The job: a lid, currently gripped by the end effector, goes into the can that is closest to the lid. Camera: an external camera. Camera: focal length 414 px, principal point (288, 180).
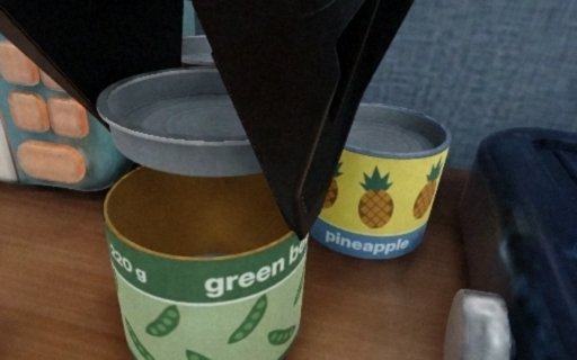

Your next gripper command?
Move the lid 2.5 mm to the left and 4.5 mm toward the viewer. Then slide it straight in.
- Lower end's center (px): (217, 130)
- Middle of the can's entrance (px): (211, 194)
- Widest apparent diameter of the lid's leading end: 202 px
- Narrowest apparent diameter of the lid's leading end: 79 px
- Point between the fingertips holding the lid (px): (226, 187)
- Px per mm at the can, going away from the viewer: 1.7
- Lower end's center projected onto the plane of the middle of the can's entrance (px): (219, 187)
